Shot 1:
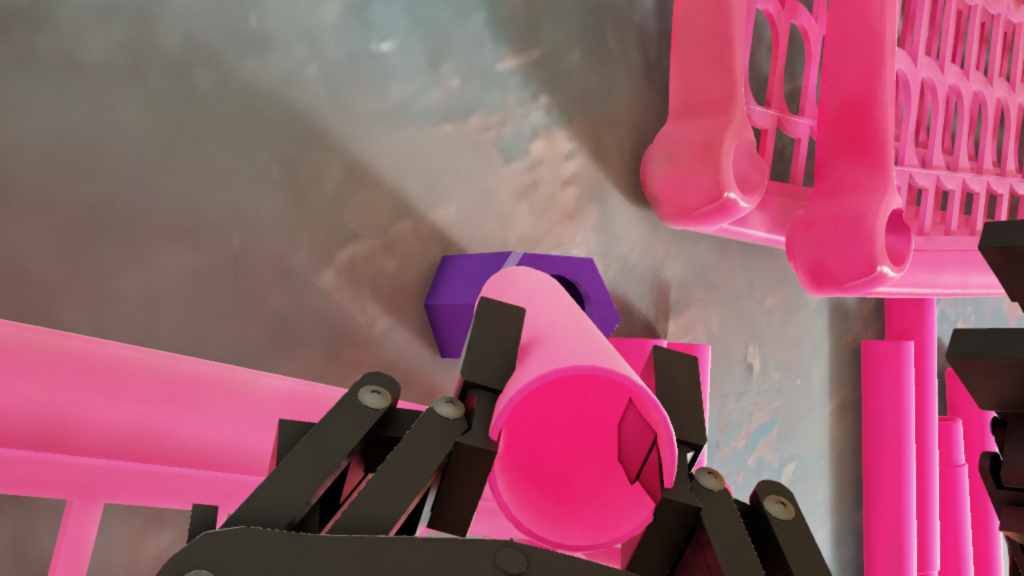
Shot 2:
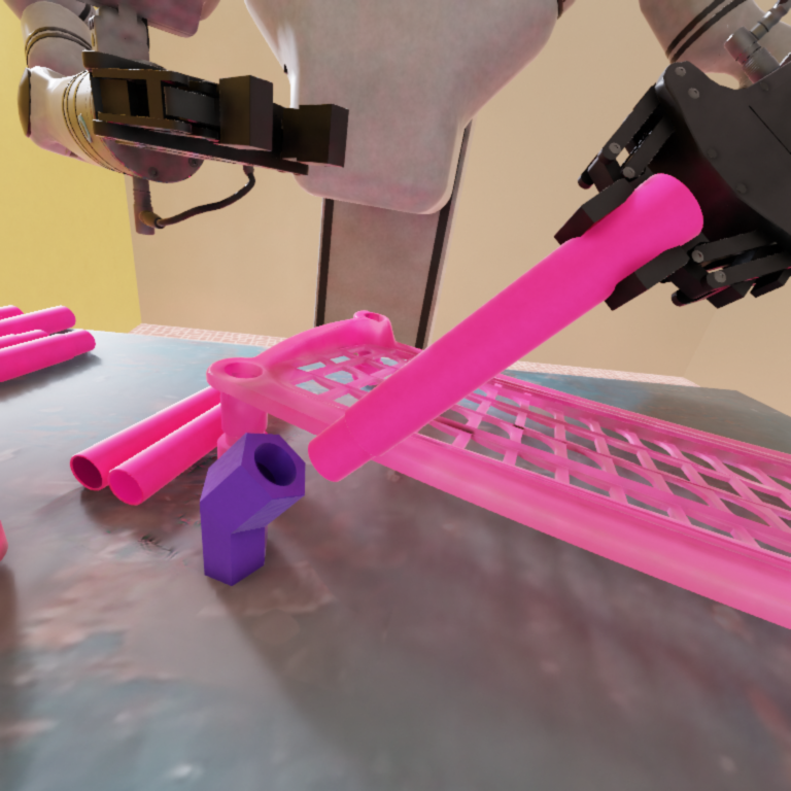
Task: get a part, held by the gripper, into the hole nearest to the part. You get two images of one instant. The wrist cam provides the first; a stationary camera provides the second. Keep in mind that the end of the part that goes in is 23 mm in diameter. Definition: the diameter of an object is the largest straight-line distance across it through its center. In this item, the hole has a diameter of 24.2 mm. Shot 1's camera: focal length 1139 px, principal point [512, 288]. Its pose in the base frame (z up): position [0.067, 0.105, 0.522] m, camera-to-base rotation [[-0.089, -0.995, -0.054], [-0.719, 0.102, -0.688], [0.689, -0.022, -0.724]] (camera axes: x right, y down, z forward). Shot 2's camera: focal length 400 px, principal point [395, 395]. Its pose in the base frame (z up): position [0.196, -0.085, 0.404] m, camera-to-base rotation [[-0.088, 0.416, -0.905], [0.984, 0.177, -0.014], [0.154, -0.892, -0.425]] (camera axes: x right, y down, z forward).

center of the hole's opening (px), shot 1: [554, 314]
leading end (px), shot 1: [518, 306]
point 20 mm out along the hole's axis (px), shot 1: [564, 319]
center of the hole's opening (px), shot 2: [276, 463]
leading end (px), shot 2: [325, 460]
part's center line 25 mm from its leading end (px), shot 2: [365, 431]
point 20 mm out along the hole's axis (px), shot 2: [302, 440]
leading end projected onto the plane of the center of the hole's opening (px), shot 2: [292, 487]
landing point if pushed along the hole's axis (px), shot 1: [509, 301]
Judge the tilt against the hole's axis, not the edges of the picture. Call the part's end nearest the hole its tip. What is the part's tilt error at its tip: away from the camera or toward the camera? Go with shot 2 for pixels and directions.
The tip is off by 4° toward the camera.
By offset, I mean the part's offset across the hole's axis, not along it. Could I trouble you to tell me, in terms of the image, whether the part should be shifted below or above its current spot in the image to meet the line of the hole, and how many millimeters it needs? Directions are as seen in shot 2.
Above, 14 mm
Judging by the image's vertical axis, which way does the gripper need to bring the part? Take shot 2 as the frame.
Up
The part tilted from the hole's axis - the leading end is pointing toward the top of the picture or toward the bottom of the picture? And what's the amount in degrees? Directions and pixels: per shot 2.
3° up
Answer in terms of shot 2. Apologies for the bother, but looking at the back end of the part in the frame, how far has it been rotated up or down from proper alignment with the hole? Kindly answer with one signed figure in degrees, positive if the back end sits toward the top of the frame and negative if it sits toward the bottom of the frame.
-3°
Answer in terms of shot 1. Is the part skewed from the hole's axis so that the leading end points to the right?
yes
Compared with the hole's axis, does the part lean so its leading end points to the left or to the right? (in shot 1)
right
